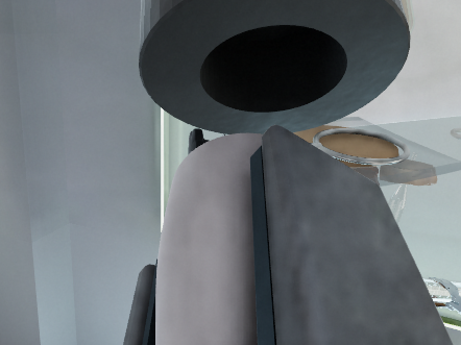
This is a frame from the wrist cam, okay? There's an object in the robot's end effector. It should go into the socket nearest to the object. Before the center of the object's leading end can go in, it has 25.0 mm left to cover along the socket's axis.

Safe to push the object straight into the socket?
Not yet. Swing the object's back end 29 deg away from the viewer, pivoting on its leading end. Shift the object 7.7 mm to the right and 4.1 mm toward the viewer. Then push it straight in.
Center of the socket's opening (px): (273, 74)
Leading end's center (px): (246, 195)
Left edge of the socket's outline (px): (200, 82)
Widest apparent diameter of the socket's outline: 148 px
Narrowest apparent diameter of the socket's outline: 85 px
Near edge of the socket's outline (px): (271, 25)
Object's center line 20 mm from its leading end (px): (247, 274)
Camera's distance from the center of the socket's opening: 10.4 cm
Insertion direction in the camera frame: [-0.05, -0.89, 0.46]
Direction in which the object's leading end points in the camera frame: [0.02, -0.56, 0.83]
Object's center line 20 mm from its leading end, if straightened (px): (254, 301)
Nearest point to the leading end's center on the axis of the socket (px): (285, 184)
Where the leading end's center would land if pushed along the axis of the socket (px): (238, 89)
